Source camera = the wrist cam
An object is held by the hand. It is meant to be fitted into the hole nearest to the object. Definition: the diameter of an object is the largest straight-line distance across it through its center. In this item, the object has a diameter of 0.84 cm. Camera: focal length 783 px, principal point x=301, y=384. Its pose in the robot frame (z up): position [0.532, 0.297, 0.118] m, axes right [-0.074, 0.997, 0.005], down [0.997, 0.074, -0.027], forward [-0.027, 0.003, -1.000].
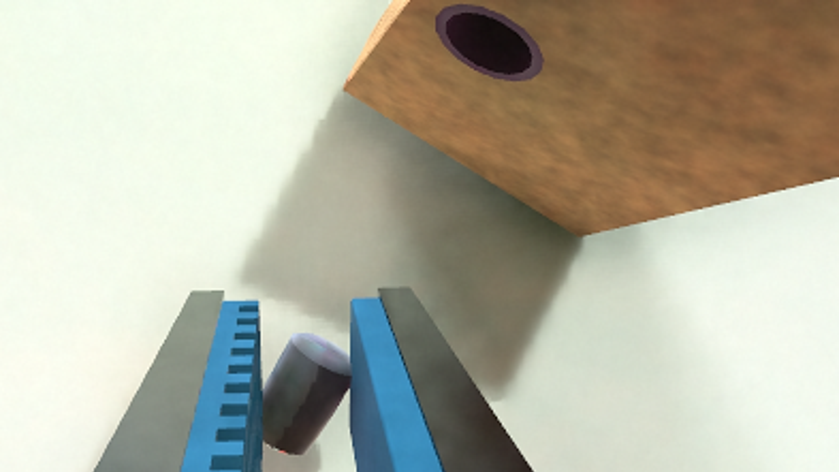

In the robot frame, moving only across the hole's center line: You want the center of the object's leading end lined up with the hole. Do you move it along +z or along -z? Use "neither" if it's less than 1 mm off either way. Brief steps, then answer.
Move right ≈ -0.1 mm, along [0.40, 0.92, 0.00]
Move farther from the camera ≈ -6.2 mm, along [0.00, 0.00, -1.00]
z: -0.1 × 0.0 + -6.2 × -1.0 = 6.2 mm
Answer: +z

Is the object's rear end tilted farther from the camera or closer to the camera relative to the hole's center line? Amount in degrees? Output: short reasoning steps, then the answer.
If it were straight, the object would be seen about 85° from end-on
It's seen about 107° from end-on
Its rear end leans 107 - 85 = 22° farther from the camera, so its leading end points closer to the camera
Answer: 22° farther

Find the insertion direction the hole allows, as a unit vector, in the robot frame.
[-0.92, 0.40, 0.00]

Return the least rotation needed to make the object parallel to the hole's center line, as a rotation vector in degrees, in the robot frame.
[-9, -20, 2]

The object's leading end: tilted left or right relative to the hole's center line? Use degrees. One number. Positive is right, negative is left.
2

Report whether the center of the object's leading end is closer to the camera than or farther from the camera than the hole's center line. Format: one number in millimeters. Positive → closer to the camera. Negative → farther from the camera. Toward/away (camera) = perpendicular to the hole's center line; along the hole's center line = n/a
-6.2

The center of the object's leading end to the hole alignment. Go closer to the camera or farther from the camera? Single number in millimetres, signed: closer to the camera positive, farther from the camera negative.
6.2

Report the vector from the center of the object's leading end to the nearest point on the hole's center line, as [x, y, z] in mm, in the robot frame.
[0.0, -0.1, 6.2]

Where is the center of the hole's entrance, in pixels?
x=488, y=44

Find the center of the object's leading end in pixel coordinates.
x=327, y=349

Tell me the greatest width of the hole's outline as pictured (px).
94

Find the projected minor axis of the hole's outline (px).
49

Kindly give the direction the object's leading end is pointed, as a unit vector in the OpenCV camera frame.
[0.46, -0.82, -0.35]

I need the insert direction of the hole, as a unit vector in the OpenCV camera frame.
[0.47, -0.88, 0.03]

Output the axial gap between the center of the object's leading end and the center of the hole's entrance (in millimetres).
35.4

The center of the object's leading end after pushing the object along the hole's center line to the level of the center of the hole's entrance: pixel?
x=475, y=70
